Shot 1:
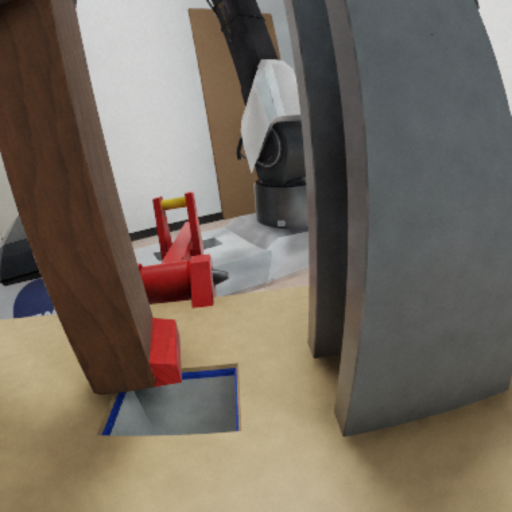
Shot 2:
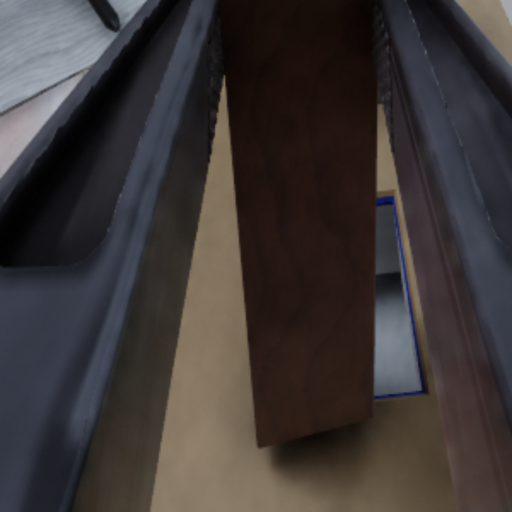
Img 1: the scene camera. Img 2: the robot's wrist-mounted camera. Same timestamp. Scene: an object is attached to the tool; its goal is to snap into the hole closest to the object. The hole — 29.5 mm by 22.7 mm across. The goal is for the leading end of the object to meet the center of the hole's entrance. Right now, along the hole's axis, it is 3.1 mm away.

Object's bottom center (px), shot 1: [141, 364]
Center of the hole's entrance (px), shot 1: [172, 398]
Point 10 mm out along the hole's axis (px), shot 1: [164, 364]
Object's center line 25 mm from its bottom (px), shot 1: [112, 282]
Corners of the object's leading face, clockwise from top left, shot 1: [109, 347], [179, 334], [182, 385], [97, 398]
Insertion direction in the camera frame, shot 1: [0.16, 0.93, 0.34]
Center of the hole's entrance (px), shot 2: [355, 285]
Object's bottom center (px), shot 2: [306, 346]
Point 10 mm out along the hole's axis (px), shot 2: [350, 254]
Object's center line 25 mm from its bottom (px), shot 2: [303, 266]
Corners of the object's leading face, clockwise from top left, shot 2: [250, 283], [345, 261], [372, 421], [258, 452]
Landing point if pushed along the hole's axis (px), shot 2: [308, 356]
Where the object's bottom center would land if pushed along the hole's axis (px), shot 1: [144, 374]
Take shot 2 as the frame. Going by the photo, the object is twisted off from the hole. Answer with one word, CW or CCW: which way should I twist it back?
CW
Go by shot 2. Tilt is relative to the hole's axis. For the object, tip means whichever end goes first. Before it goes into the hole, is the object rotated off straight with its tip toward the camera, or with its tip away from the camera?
It's rotated with its tip away from the camera.
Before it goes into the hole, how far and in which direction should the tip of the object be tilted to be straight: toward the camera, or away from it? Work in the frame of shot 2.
3° toward the camera
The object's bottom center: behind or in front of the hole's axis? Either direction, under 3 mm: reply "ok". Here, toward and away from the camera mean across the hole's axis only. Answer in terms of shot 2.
In front
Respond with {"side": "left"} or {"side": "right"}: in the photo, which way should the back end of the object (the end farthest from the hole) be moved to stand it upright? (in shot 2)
{"side": "left"}
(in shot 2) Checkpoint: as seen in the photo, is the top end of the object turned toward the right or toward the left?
right
